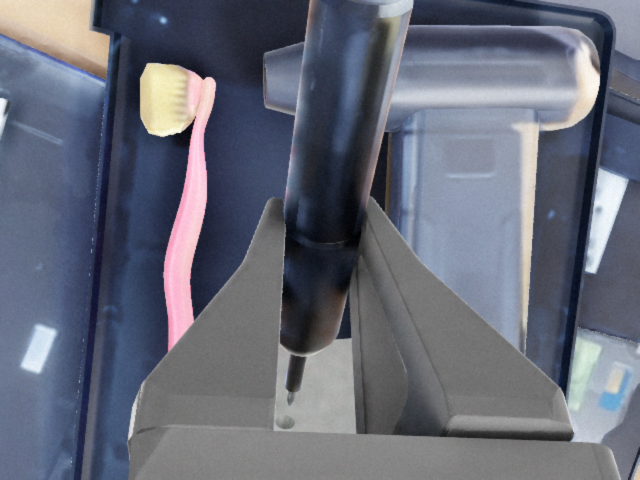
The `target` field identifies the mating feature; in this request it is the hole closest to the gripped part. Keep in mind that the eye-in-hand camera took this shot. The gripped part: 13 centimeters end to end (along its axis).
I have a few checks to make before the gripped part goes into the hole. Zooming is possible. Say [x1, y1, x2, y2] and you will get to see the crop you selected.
[200, 320, 350, 470]
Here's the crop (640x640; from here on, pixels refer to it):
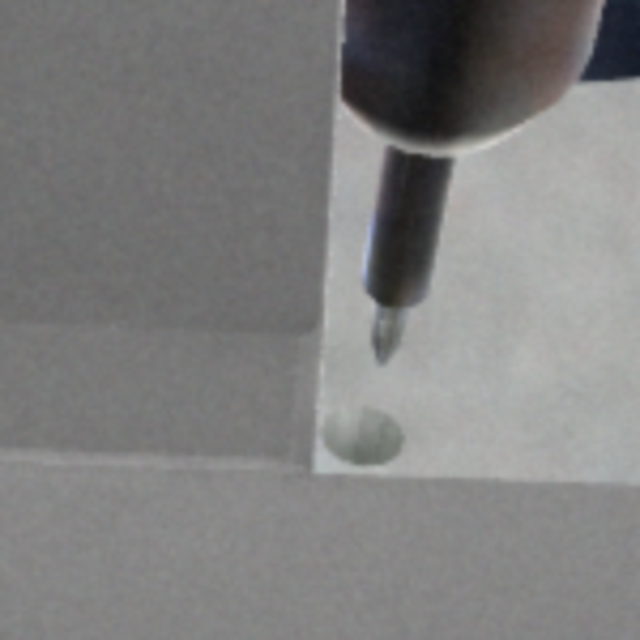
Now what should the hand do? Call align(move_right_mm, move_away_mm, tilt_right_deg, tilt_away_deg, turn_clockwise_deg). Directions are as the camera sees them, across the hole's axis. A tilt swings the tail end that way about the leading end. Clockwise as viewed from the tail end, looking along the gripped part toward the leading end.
align(-0.5, -2.0, 0, 14, 0)
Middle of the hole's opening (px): [362, 435]
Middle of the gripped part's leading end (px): [382, 361]
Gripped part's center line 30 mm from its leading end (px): [430, 94]
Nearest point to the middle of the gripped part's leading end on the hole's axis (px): [372, 379]
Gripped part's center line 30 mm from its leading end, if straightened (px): [444, 18]
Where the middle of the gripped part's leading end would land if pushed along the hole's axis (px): [372, 417]
